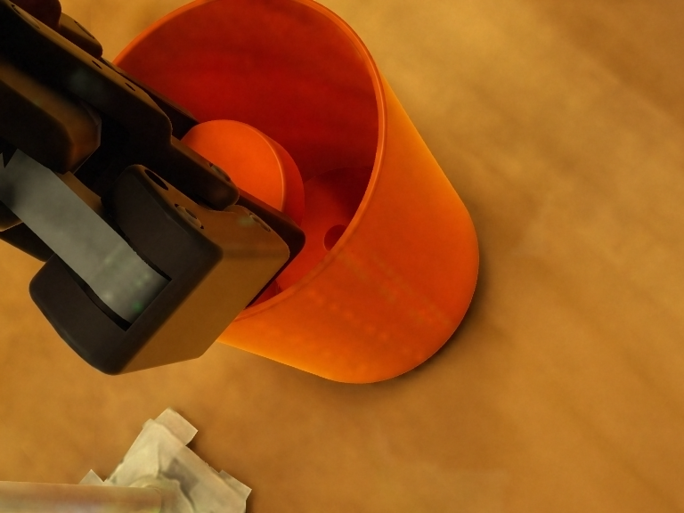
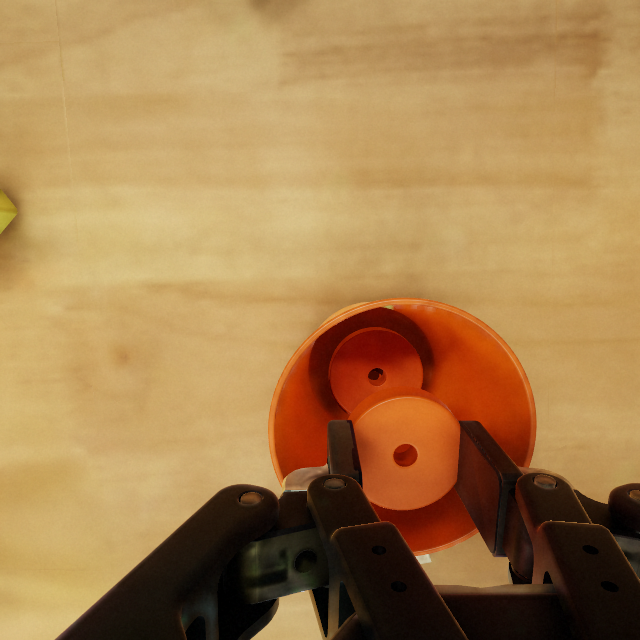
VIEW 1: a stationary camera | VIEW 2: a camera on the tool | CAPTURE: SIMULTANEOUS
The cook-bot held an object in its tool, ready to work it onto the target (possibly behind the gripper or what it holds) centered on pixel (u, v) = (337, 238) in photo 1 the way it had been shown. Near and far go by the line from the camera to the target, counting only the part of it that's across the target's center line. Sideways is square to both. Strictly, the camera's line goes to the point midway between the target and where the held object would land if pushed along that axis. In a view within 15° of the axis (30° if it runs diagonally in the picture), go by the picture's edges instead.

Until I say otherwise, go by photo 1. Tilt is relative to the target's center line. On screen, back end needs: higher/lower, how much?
Higher, 4°

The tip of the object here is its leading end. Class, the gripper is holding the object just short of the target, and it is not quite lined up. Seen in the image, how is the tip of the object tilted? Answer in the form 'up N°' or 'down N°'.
up 4°

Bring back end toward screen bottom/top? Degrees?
Toward screen top, 4°

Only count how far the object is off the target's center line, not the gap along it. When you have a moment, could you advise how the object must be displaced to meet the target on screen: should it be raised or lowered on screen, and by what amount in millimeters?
Raised, 10.3 mm
